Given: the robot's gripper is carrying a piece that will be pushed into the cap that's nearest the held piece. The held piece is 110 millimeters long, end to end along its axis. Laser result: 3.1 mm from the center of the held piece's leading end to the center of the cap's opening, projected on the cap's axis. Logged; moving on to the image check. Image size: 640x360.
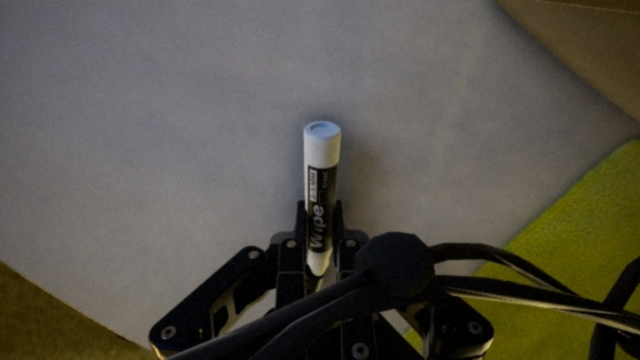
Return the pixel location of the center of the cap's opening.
(314, 271)
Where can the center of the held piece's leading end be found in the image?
(318, 271)
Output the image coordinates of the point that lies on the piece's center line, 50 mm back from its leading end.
(319, 217)
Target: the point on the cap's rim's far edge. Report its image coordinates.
(317, 264)
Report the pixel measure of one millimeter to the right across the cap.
1.4
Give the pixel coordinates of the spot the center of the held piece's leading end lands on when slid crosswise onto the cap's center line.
(315, 268)
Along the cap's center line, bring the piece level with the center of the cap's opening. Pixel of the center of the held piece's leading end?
(316, 274)
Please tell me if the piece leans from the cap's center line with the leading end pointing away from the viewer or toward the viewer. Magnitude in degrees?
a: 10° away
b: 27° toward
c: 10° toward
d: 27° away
a
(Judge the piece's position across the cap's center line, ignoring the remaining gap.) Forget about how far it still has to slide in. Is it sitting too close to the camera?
Yes
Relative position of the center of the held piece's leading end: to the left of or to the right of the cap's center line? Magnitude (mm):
right, 3 mm
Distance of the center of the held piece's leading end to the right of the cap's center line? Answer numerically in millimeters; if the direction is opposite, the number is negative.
+3
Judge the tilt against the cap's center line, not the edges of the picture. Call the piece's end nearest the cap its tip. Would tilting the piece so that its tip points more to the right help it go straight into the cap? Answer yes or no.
no
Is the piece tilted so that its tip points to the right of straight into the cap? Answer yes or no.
yes
